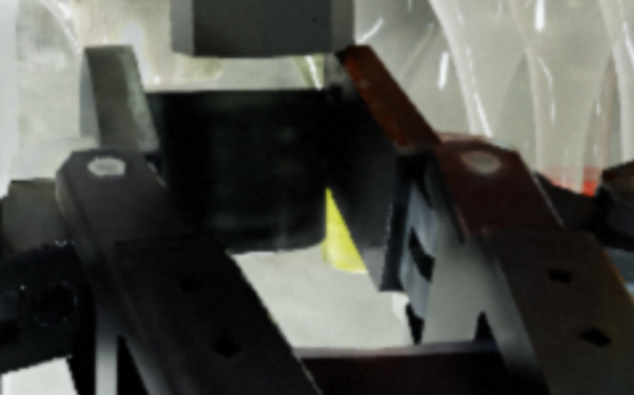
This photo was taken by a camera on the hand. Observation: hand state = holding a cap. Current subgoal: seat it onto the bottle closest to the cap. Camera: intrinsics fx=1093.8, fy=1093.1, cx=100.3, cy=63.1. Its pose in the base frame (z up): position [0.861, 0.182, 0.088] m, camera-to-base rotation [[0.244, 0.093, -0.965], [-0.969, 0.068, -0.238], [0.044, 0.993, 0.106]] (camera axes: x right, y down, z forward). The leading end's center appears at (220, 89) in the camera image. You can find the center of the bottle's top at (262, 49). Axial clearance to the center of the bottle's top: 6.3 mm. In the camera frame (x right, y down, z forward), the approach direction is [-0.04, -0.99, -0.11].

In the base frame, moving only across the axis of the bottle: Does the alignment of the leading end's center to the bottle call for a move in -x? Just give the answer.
No

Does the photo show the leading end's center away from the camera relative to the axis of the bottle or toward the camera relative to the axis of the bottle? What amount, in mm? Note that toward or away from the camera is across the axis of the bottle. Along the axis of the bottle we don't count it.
Unclear from this view: probably between 13.0 mm toward and 5.0 mm away. A closer look or another angle would help.

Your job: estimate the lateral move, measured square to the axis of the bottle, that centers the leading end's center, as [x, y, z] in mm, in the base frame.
[2.7, -6.2, 0.0]

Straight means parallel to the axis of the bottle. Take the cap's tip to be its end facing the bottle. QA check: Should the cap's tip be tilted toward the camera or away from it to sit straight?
The tip should be tilted 7° toward the camera.

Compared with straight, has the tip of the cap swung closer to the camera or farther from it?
farther
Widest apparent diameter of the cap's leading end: 209 px
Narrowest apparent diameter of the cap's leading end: 1 px
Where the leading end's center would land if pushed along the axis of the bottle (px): (219, 50)
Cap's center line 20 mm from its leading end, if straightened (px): (224, 211)
